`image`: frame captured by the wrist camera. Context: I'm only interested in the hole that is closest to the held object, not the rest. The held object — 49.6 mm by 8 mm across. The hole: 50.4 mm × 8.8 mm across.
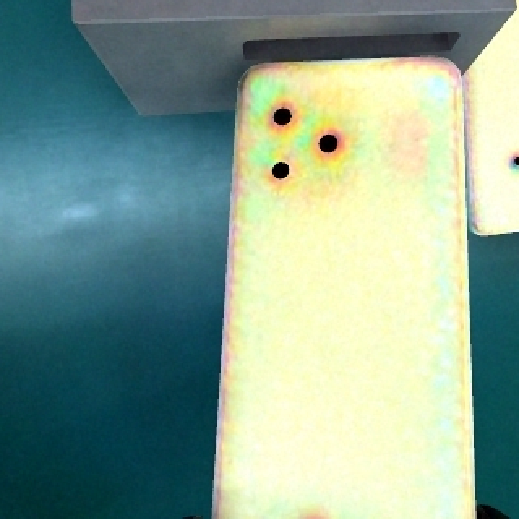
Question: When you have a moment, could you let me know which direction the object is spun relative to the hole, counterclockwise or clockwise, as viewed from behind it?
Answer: Counterclockwise

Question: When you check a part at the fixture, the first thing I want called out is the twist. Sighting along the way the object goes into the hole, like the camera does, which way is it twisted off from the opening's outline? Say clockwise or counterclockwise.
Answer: counterclockwise

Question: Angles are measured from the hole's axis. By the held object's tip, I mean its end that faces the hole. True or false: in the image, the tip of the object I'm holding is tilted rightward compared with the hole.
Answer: True

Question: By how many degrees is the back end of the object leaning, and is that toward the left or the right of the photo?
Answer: 8°, toward the left.

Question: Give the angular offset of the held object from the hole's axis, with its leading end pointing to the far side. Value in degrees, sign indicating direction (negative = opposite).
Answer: 0

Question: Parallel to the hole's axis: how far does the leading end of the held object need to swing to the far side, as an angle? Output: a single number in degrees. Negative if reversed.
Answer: 0

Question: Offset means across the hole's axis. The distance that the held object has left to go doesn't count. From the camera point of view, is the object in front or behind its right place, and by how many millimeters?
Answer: In front, 2 mm

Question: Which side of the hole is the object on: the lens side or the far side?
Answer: the lens side

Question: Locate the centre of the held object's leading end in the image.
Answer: (348, 64)

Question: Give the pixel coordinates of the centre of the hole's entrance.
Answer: (354, 46)

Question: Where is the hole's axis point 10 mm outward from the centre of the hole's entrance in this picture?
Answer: (359, 86)

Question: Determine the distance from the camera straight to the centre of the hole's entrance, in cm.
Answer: 12.0 cm

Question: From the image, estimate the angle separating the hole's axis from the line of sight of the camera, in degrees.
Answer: 62

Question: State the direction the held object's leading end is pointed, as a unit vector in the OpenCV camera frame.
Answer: [0.01, -0.98, 0.19]

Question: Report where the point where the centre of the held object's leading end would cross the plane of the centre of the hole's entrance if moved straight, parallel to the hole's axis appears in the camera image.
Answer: (345, 42)

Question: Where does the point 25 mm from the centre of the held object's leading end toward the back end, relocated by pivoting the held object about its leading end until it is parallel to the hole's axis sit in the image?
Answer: (363, 171)

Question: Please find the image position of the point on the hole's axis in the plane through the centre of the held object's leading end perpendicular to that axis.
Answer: (357, 68)
